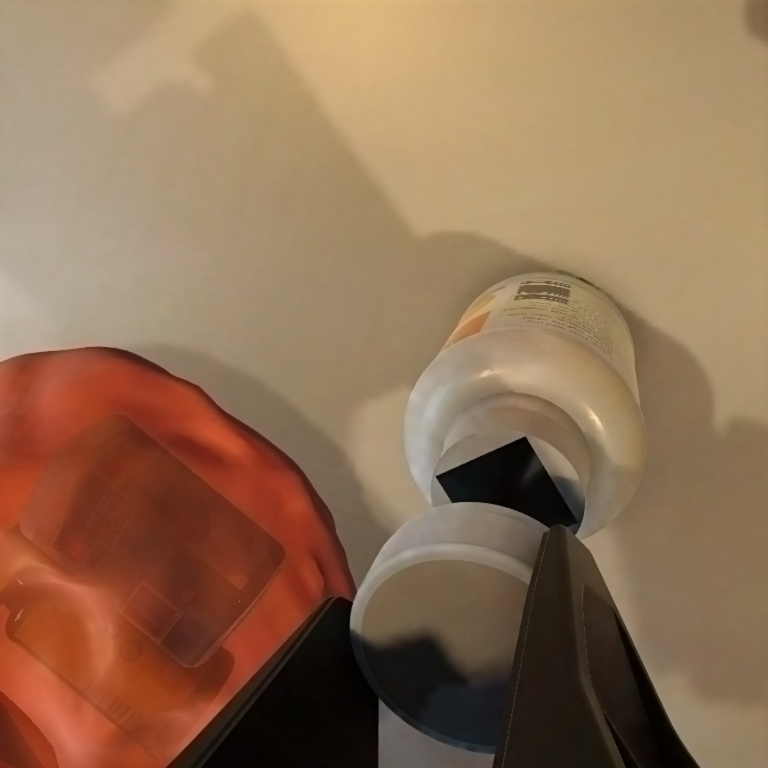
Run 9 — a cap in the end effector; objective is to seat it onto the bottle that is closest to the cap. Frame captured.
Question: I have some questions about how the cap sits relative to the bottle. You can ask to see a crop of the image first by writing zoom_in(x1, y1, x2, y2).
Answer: zoom_in(220, 308, 680, 768)
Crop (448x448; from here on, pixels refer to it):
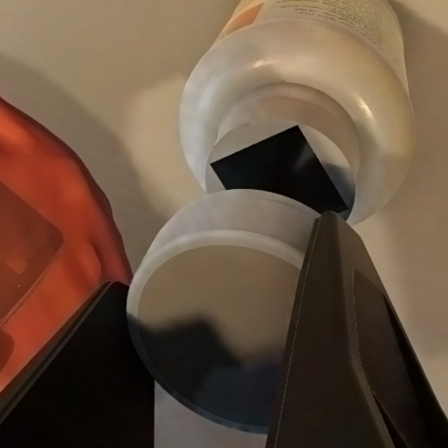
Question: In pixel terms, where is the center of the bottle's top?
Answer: [277, 186]
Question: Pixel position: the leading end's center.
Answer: [256, 284]
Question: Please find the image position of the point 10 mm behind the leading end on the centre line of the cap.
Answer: [245, 321]
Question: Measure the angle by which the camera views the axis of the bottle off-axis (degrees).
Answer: 31 degrees
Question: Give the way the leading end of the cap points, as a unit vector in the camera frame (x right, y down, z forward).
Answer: [0.30, -0.33, 0.89]
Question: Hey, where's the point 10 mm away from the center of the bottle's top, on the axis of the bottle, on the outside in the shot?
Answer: [271, 212]
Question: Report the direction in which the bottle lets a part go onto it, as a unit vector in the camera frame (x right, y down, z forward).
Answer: [0.29, -0.35, 0.89]
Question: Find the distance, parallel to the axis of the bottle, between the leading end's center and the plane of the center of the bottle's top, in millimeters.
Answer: 24.1 mm
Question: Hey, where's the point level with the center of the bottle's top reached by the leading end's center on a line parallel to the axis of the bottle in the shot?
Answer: [273, 211]
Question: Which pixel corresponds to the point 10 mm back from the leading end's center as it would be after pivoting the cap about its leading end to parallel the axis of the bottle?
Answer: [246, 322]
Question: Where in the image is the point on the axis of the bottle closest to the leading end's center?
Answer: [260, 255]
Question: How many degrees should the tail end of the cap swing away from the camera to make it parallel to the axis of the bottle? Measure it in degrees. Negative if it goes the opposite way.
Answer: +1
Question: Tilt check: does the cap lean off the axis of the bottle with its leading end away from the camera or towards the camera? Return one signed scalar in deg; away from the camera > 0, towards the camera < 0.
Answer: +1
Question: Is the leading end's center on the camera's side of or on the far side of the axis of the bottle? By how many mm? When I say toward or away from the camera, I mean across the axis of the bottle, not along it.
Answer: far side, 6.2 mm
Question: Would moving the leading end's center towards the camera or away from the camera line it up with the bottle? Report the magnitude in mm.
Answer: towards, 6.2 mm
